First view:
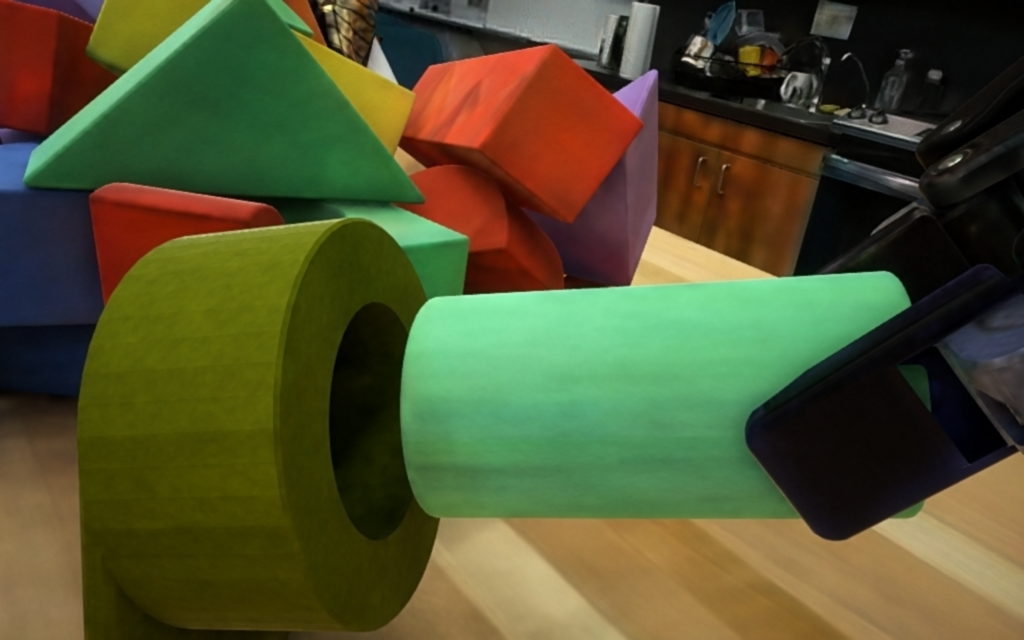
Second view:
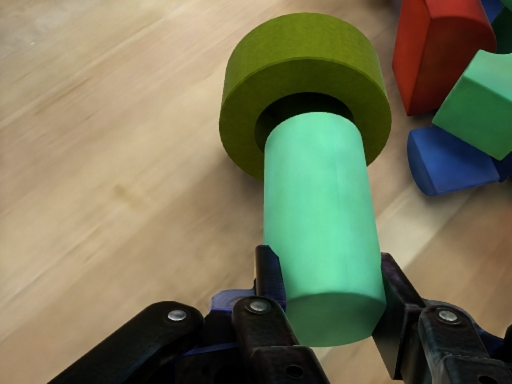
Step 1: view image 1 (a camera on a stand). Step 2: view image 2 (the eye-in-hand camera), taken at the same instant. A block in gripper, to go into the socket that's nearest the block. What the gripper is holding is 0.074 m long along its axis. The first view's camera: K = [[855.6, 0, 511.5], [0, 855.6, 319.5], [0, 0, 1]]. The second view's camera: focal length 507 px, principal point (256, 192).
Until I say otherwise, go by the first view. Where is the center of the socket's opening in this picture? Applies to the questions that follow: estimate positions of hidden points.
(382, 418)

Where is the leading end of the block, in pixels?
(435, 405)

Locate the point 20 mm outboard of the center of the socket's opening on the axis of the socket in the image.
(495, 412)

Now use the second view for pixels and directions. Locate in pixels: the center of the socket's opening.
(304, 131)

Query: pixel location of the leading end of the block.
(312, 146)

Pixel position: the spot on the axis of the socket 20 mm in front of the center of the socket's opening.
(305, 167)

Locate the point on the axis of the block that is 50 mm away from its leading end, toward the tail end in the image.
(321, 254)

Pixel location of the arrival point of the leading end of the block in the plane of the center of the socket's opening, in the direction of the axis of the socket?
(311, 131)

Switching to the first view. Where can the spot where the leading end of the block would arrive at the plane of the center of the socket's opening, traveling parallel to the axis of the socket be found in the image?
(387, 407)

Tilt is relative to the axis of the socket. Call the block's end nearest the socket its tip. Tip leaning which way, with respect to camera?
Toward the camera.

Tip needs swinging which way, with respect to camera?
Away from the camera.

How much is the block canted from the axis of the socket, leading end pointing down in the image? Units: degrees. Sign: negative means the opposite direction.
-1

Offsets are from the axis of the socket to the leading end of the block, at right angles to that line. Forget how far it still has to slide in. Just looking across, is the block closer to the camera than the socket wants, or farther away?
farther away

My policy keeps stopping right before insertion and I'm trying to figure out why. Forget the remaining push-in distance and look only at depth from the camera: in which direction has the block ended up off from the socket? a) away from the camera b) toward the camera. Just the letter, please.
a

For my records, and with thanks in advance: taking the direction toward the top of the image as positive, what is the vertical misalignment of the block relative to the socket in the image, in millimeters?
+1.7 mm

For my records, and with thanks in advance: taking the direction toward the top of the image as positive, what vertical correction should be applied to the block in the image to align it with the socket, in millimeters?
-1.7 mm

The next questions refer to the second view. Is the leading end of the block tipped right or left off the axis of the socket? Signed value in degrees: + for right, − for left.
-1
